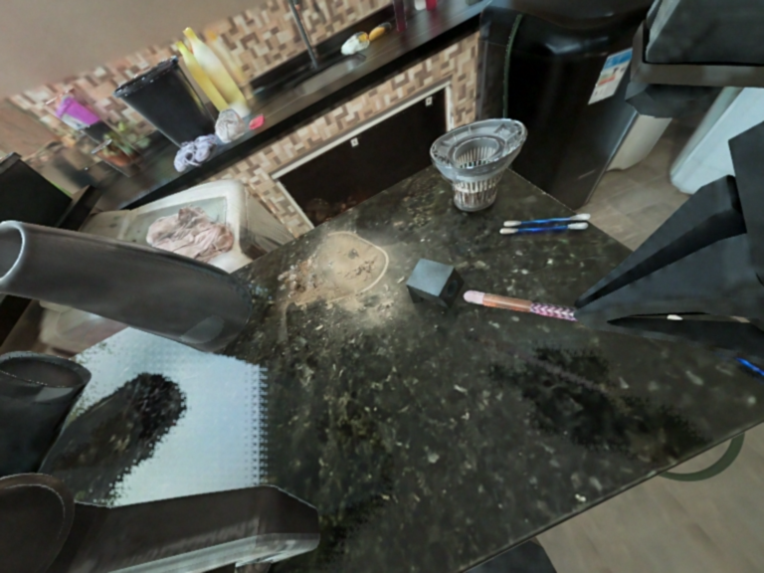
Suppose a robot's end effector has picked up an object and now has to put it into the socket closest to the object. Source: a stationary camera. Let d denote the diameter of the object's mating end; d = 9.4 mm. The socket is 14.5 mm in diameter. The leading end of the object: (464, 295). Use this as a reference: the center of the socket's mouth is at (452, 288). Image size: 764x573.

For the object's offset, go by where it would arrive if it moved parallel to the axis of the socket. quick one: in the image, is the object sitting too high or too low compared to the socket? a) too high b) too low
b

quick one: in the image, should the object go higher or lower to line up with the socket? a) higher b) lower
a

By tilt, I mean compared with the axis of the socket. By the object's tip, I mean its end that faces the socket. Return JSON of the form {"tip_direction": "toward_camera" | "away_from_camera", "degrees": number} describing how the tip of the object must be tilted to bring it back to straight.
{"tip_direction": "away_from_camera", "degrees": 7}

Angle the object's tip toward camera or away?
away
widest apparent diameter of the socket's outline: 17 px
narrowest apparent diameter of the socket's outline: 9 px
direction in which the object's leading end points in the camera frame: [-0.77, -0.14, 0.62]
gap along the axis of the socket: 13.0 mm
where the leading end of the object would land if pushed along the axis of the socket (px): (450, 290)
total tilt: 12°
